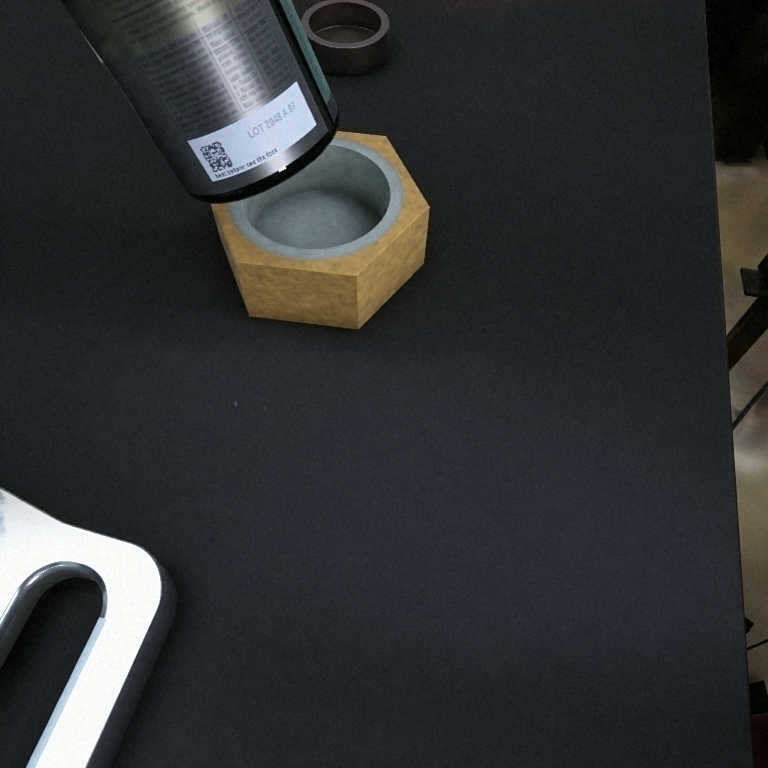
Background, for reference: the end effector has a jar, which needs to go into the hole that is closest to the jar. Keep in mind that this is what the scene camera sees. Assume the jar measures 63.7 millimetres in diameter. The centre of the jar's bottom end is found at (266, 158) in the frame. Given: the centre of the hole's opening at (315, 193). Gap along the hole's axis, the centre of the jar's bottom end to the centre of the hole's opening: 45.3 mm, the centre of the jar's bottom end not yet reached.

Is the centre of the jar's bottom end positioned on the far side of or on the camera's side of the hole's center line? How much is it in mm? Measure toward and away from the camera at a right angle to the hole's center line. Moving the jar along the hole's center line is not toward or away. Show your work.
Leading end at (266, 158), hole at (315, 193)
Gap along the axis ≈ 45.3 mm
Pushed straight in, it lands at (280, 243)
Its miss has a component of 45.9 px towards the camera
Scale that way ≈ 1.62 px/mm
Offset = 45.9 / 1.62 = 28.3 mm
Answer: 28.3 mm to the camera's side
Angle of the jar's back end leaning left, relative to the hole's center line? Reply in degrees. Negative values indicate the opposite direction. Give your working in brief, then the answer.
Leading end at (266, 158)
50 mm back along its center line: (192, 21)
If it were straight, that would be at (244, 26)
The difference has a component of 53.7 px left
At about 3.21 px/mm, that's 53.7 / 3.21 = 16.7 mm
Its back end leans asin(16.7 / 50) = 20° that way, so its leading end points right
Answer: 20
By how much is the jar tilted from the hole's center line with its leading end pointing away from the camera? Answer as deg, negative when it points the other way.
-17
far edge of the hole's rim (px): (308, 144)
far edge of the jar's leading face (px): (271, 125)
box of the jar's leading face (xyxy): [196, 114, 339, 207]
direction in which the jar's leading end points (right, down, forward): [0.36, 0.66, 0.66]
